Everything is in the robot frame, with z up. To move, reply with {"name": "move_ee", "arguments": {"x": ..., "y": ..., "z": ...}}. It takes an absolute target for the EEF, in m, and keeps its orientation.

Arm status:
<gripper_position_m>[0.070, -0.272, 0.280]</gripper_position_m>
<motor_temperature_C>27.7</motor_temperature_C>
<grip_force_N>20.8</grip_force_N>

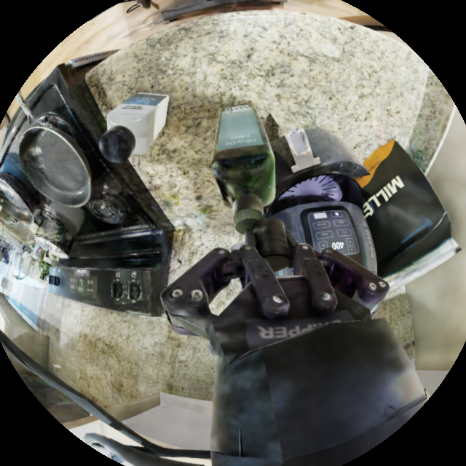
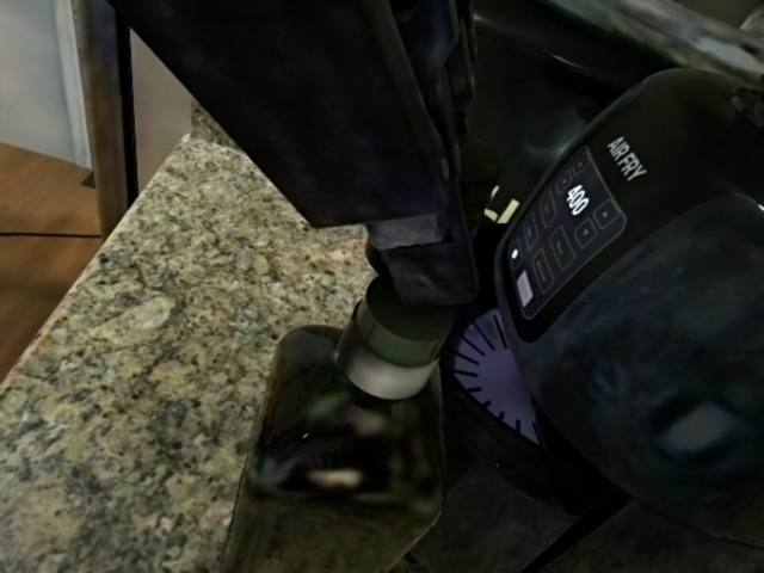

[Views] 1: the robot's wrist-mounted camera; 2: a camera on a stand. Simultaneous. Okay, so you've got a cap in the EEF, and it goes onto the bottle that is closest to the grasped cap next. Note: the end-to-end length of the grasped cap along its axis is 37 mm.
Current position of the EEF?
[0.070, -0.272, 0.280]
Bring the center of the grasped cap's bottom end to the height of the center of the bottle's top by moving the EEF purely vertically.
{"name": "move_ee", "arguments": {"x": 0.070, "y": -0.272, "z": 0.276}}
